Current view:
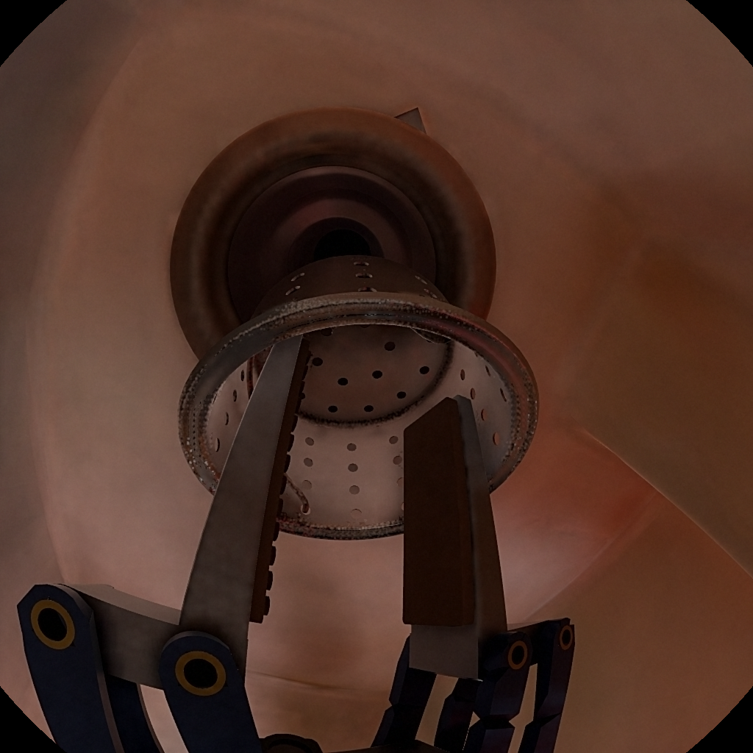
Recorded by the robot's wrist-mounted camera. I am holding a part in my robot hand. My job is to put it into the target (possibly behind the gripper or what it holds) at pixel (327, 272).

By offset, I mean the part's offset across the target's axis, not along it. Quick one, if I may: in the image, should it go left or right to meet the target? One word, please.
left
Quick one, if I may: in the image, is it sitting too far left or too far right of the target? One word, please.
right
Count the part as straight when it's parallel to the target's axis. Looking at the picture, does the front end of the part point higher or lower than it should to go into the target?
higher
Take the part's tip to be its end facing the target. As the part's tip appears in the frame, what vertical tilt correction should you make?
Tip tilted down
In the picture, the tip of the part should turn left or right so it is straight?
right
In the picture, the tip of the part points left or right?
left
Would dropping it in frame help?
No
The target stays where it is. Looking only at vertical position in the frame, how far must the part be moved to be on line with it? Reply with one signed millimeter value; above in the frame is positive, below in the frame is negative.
+23.7 mm
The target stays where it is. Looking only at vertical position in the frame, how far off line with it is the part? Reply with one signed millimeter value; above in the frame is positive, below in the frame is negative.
-23.7 mm
